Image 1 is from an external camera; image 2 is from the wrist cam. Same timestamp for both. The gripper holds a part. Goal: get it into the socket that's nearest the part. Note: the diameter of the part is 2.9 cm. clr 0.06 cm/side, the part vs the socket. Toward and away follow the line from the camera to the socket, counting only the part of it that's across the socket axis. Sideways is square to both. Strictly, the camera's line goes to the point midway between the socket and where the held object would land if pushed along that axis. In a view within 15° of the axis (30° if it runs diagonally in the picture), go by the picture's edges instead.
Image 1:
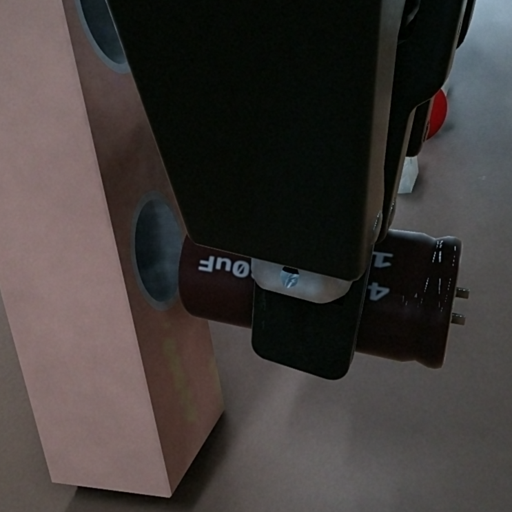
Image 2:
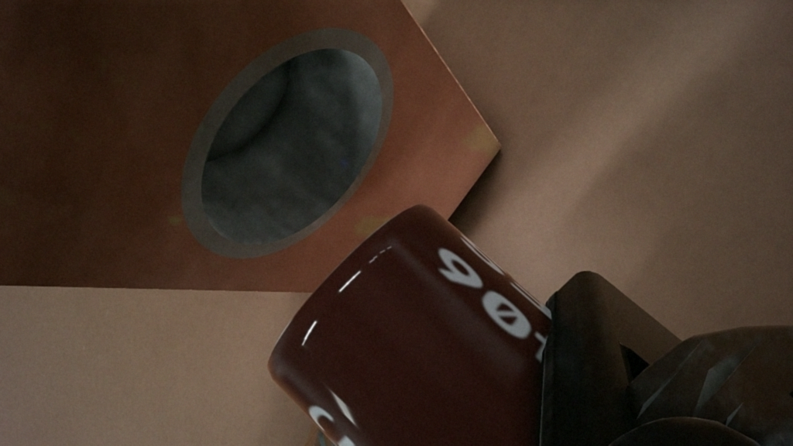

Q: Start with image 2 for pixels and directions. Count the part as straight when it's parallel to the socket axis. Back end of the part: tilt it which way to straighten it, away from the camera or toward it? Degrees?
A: Toward the camera, 13°

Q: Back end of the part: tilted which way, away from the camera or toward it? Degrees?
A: Away from the camera, 13°

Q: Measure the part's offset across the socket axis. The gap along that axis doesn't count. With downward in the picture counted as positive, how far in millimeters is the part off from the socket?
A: +8.8 mm

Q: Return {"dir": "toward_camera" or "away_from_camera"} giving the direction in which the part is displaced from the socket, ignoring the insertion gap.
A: {"dir": "away_from_camera"}

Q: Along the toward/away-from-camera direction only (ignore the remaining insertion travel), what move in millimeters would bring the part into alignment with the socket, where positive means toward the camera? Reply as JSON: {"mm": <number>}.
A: {"mm": 3.9}

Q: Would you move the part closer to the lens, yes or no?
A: Yes

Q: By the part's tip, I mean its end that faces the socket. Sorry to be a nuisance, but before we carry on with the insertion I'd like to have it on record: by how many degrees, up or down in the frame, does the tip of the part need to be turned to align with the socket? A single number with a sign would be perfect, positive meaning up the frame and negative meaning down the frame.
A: -2°
